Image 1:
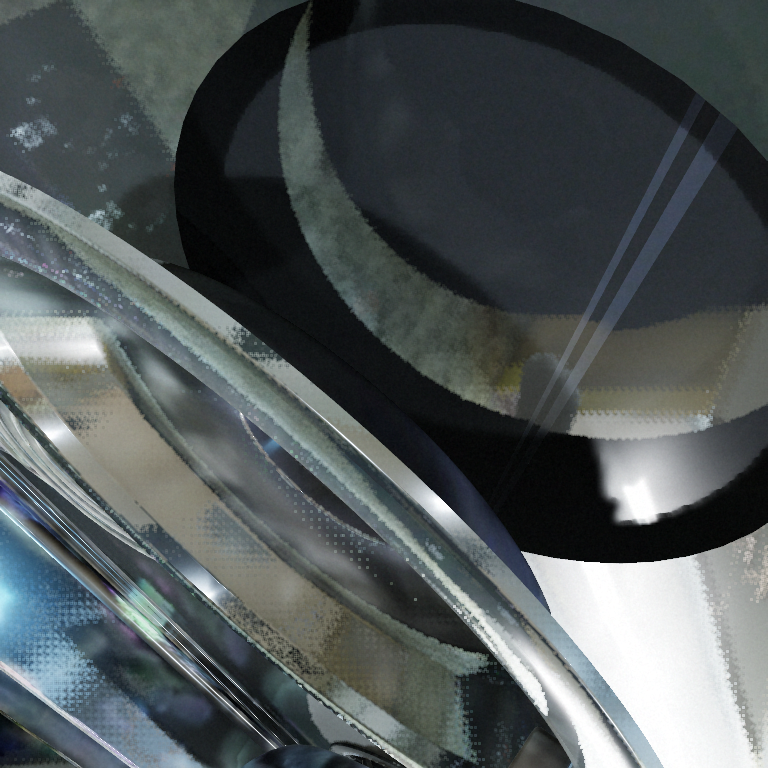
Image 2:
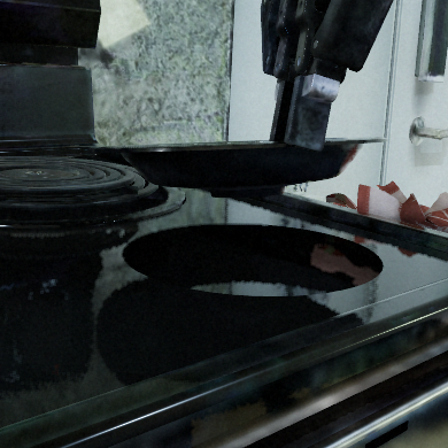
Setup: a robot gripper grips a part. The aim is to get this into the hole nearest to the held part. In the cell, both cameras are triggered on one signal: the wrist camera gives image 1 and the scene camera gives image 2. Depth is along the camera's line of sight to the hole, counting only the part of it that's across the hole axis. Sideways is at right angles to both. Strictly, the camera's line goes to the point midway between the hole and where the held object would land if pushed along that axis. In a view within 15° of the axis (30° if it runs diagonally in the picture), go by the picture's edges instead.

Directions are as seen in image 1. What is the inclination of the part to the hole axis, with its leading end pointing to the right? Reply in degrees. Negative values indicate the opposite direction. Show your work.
Leading end at (335, 453)
30 mm back along its center line: (248, 552)
If it were straight, that would be at (261, 557)
The difference has a component of 14.0 px to the left
At about 4.7 px/mm, that's 14.0 / 4.7 = 3.0 mm
Its back end leans asin(3.0 / 30) = 6° that way, so its leading end points to the right
Final answer: 6
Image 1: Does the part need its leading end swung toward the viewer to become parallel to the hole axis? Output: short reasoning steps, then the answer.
Leading end at (335, 453)
30 mm back along its center line: (248, 552)
If it were straight, that would be at (261, 557)
The difference has a component of 5.3 px away from the viewer
At about 1.51 px/mm, that's 5.3 / 1.51 = 3.5 mm
Its back end leans asin(3.5 / 30) = 7° that way, so its leading end points toward the viewer
Final answer: no
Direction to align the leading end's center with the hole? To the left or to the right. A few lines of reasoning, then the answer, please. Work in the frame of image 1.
Leading end at (335, 453), hole at (451, 349)
Gap along the axis ≈ 39.1 mm
Pushed straight in, it lands at (411, 346)
Its miss has a component of 34.8 px to the left
Scale that way ≈ 3.84 px/mm
Offset = 34.8 / 3.84 = 9.1 mm
Final answer: right
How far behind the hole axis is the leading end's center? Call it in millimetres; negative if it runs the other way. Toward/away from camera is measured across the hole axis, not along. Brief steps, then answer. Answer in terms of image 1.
Image 1: leading end at (335, 453), hole at (451, 349)
Image 2: leading end at (248, 194), hole at (256, 255)
Let g be the gap along the axis, d the offset away from image 1's camera, and s the offset to the right in image 1
s ≈ -9.1 mm
In image 1 it looks 35.1 mm out along the axis: 0.77 g + 0.64 d + 0.02 s = 35.1
In image 2 it looks -7.3 mm across the axis (right is positive): -0.99 d - 0.1 s = -7.3
Solving: g = 38.9 mm, d = 8.3 mm
Final answer: 8.3
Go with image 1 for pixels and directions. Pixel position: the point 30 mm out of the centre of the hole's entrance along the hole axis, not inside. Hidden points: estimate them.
(396, 433)
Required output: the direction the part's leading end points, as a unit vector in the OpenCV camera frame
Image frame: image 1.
[0.59, -0.66, 0.46]
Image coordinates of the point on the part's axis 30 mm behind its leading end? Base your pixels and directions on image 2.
(245, 149)
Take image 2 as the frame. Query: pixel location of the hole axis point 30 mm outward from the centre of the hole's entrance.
(258, 211)
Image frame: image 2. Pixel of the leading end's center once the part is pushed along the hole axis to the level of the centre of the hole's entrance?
(245, 250)
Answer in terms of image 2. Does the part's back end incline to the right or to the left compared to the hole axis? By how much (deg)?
left, 6°
